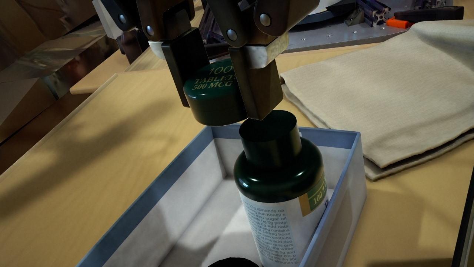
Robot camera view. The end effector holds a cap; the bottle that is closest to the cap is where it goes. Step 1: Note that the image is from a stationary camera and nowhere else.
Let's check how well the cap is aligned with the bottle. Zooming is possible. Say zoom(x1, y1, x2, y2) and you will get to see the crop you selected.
zoom(140, 60, 310, 230)
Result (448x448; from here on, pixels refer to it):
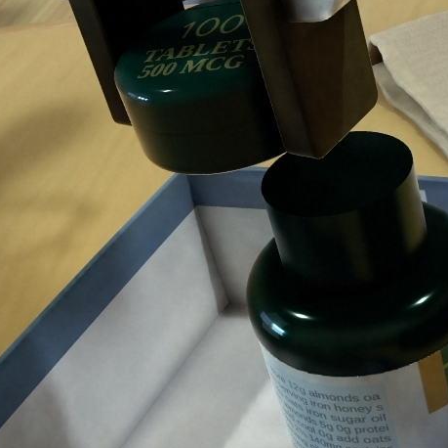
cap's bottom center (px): (239, 118)
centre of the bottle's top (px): (335, 171)
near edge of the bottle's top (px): (349, 212)
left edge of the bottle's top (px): (260, 191)
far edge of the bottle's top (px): (323, 135)
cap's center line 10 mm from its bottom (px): (225, 73)
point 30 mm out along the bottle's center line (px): (302, 37)
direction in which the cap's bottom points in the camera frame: [0.27, 0.81, 0.52]
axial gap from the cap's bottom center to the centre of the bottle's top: 16.4 mm
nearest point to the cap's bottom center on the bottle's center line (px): (318, 100)
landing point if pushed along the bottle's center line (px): (259, 188)
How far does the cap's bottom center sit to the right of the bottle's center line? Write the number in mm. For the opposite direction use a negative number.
-15.6
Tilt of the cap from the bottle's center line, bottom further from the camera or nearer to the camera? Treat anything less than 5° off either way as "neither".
neither
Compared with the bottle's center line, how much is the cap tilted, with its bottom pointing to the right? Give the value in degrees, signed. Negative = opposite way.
+1
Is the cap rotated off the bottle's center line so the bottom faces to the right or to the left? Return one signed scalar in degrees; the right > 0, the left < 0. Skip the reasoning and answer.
+1
